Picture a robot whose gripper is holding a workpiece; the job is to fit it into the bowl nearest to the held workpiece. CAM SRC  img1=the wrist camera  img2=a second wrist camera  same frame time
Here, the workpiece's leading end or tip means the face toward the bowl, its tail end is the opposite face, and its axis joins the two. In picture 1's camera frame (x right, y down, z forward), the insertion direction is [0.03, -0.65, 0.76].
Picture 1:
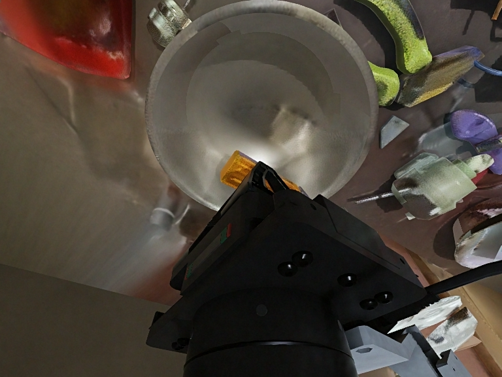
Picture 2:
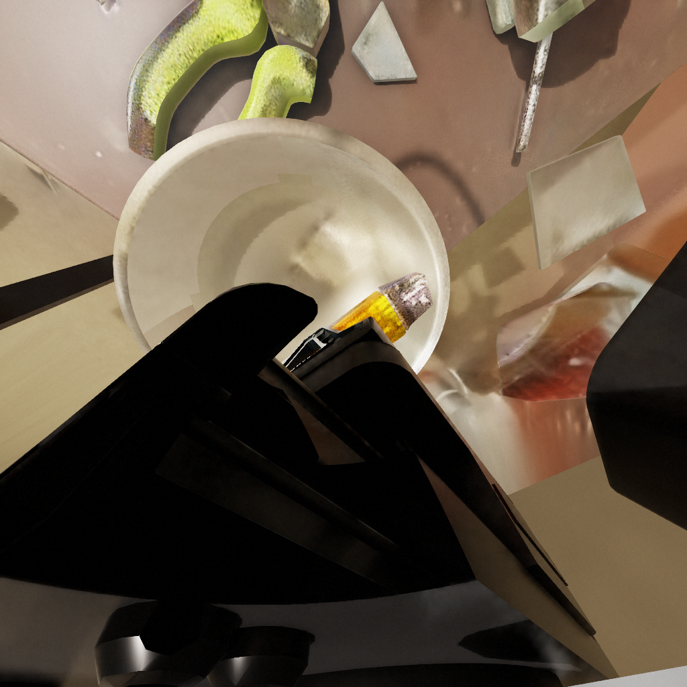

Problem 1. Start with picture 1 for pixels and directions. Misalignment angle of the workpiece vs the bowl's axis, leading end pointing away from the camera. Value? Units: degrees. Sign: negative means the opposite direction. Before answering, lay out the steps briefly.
If it were straight, the workpiece would be seen about 40° from end-on
It's seen about 39° from end-on
Its tail end leans 40 - 39 = 1° toward the camera, so its leading end points away from the camera
=> 1
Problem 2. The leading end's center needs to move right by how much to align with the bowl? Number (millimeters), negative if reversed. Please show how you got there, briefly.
Leading end at x=269, y=184, bowl at x=259, y=146
Gap along the axis ≈ 12.4 mm
Pushed straight in, it lands at x=269, y=175
Its miss has a component of 9.2 px right
Scale that way ≈ 1.22 px/mm
Offset = 9.2 / 1.22 = 7.5 mm
=> -7.5
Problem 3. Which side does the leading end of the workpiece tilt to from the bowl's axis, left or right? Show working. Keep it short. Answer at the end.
Leading end at x=269, y=184
10 mm back along its center line: x=272, y=192
If it were straight, that would be at x=270, y=192
The difference has a component of 2.2 px right
At about 1.28 px/mm, that's 2.2 / 1.28 = 1.7 mm
Its tail end leans asin(1.7 / 10) = 10° that way, so its leading end points left
=> Left
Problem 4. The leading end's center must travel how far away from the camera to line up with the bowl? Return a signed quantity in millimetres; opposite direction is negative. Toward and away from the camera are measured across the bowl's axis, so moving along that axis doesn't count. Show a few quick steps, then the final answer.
Picture 1: leading end at x=269, y=184, bowl at x=259, y=146
Picture 2: leading end at x=355, y=333, bowl at x=298, y=325
Let g be the gap along the axis, d the offset away from picture 1's camera, and s the offset to the right in picture 1
s ≈ 7.5 mm
In picture 1 it looks 30.9 mm out along the axis: 0.49 g + 0.87 d - 0.04 s = 30.9
In picture 2 it looks 29.1 mm across the axis (right is positive): 1.0 d + 0.03 s = 29.1
Solving: g = 12.4 mm, d = 28.9 mm
=> -28.9
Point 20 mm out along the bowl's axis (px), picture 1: x=259, y=160
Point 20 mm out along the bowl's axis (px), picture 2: x=296, y=344
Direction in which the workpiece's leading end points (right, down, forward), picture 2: [-0.11, -0.37, 0.92]
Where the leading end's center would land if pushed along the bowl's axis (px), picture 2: x=352, y=322
